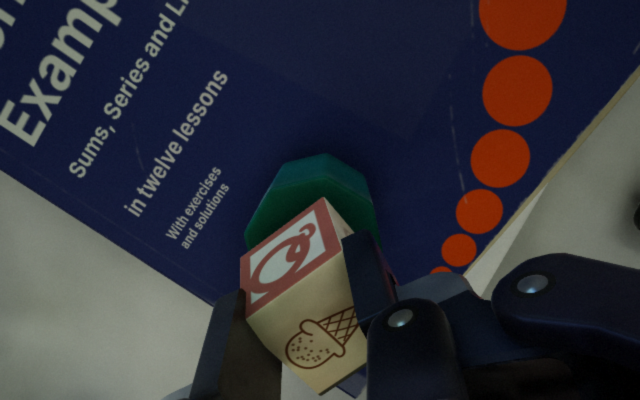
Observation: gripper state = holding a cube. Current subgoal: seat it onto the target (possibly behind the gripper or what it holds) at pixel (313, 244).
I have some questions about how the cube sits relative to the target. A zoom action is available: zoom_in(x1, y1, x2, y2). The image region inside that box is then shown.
zoom_in(220, 140, 480, 400)
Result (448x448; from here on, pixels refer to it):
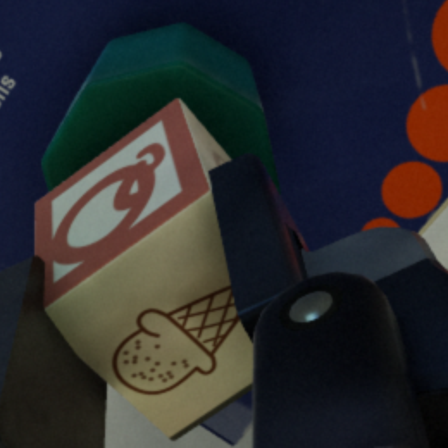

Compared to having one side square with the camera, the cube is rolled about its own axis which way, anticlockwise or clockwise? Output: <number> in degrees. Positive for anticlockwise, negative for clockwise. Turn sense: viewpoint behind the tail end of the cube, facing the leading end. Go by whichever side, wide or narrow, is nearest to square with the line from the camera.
25

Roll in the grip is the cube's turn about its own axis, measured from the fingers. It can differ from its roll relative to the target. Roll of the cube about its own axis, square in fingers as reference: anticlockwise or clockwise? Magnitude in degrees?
anticlockwise, 11 deg

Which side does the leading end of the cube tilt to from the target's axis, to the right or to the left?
left

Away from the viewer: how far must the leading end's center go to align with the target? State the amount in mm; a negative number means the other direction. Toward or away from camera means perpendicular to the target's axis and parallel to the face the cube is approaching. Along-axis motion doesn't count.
-4.1

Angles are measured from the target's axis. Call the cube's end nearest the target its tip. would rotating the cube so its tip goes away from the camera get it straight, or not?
yes

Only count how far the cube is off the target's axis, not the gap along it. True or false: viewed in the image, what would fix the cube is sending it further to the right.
False

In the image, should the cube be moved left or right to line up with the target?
Left
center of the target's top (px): [160, 180]
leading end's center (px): [163, 213]
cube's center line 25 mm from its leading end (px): [186, 309]
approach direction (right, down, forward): [0.02, -0.25, 0.97]
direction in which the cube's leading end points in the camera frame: [-0.14, -0.42, 0.90]
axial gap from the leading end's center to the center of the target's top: 4.1 mm
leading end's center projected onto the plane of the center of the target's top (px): [164, 204]
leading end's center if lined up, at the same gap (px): [159, 189]
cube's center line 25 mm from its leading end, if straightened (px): [158, 281]
